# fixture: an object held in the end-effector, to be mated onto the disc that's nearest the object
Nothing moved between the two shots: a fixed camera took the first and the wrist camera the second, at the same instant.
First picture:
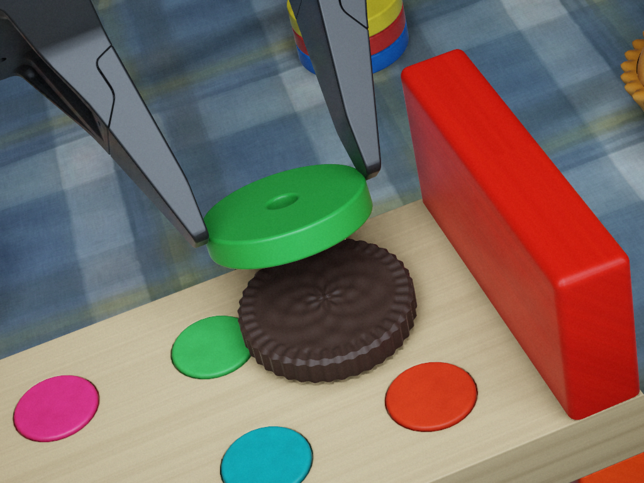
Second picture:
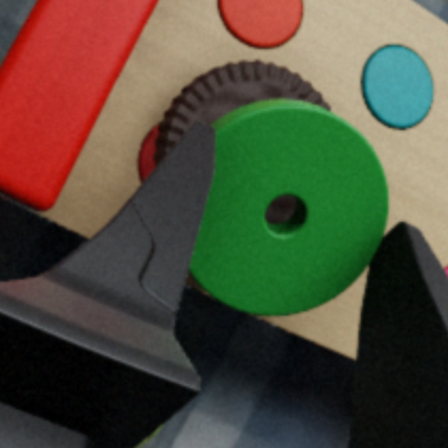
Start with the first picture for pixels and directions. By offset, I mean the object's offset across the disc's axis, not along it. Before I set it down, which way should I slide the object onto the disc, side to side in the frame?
Right

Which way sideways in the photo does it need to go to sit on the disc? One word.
right

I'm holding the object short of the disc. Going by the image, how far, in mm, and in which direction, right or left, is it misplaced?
3.8 mm, left

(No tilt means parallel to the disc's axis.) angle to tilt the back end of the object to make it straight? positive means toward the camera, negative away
+18°

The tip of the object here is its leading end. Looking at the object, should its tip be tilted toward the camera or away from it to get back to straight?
away

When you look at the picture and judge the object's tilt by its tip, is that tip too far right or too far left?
The tip is too far right.

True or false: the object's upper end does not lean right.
true

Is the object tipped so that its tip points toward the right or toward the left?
Its tip points toward the right.

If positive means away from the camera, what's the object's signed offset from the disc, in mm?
+9.5 mm

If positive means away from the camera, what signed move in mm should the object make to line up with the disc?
-9.5 mm
